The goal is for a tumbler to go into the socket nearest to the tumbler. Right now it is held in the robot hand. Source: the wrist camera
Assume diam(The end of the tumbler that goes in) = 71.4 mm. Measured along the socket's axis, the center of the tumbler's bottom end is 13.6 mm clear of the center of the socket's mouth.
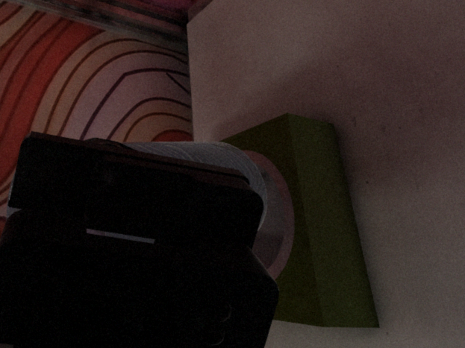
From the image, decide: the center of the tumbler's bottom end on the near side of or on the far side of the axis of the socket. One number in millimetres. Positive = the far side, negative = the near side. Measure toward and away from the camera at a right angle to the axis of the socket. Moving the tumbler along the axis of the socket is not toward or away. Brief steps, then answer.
Leading end at (220, 190), socket at (241, 215)
Gap along the axis ≈ 13.6 mm
Pushed straight in, it lands at (236, 193)
Its miss has a component of 5.9 px to the far side
Scale that way ≈ 1.01 px/mm
Offset = 5.9 / 1.01 = 5.8 mm
Answer: 5.8
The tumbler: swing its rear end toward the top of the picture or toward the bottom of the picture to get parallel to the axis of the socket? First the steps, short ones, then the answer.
Leading end at (220, 190)
10 mm back along its center line: (212, 193)
If it were straight, that would be at (208, 189)
The difference has a component of 3.5 px toward the bottom of the picture
At about 1.53 px/mm, that's 3.5 / 1.53 = 2.3 mm
Its rear end leans asin(2.3 / 10) = 13° that way, so its leading end points toward the top of the picture
Answer: up
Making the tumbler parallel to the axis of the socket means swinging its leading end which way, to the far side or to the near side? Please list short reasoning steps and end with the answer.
Leading end at (220, 190)
10 mm back along its center line: (212, 193)
If it were straight, that would be at (208, 189)
The difference has a component of 3.1 px to the near side
At about 0.92 px/mm, that's 3.1 / 0.92 = 3.4 mm
Its rear end leans asin(3.4 / 10) = 20° that way, so its leading end points to the far side
Answer: near side
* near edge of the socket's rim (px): (284, 223)
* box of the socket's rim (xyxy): [207, 160, 284, 276]
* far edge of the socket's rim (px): (207, 209)
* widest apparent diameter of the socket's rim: 117 px
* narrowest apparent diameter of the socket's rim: 76 px
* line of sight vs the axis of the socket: 49 deg
